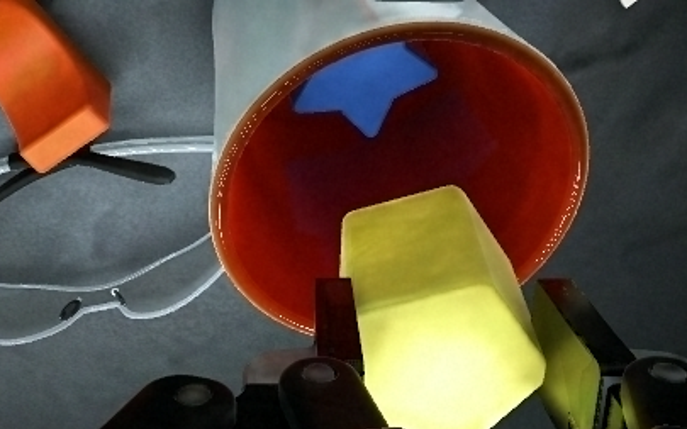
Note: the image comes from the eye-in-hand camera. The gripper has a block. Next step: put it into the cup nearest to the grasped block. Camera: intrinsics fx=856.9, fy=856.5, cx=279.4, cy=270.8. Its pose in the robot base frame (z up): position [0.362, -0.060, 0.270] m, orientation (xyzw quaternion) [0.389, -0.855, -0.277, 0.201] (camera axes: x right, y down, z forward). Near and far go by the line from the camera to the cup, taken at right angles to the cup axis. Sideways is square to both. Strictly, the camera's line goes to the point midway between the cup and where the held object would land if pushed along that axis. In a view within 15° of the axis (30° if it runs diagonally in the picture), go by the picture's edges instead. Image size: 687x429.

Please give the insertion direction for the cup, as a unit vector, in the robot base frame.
[0.00, 0.00, -1.00]
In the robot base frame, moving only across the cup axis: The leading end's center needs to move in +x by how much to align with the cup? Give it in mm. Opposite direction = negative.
+6
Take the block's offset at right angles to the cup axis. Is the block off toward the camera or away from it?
away
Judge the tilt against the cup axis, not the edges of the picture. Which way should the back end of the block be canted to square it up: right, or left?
It should be canted right.
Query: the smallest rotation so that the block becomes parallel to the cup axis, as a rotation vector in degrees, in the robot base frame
[2, -12, 0]
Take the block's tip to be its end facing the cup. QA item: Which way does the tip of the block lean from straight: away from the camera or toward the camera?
The tip leans 11° away from the camera.
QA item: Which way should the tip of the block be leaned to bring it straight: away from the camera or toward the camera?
The tip should be leaned 11° toward the camera.
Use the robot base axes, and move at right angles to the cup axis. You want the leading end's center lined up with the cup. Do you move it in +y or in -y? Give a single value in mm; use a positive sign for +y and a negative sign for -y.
-4
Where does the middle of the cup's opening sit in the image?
(402, 206)
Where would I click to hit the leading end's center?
(417, 262)
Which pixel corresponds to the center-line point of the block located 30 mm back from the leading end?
(433, 341)
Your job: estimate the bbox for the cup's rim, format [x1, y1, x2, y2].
[227, 41, 575, 335]
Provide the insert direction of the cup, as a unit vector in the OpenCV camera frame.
[-0.13, -0.63, 0.77]
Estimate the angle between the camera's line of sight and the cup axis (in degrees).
38°
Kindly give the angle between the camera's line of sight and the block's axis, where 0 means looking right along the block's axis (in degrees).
32°
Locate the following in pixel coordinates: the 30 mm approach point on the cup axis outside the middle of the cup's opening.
(436, 289)
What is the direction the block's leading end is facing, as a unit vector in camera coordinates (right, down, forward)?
[0.03, -0.53, 0.85]
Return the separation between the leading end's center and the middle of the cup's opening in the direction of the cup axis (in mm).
12 mm
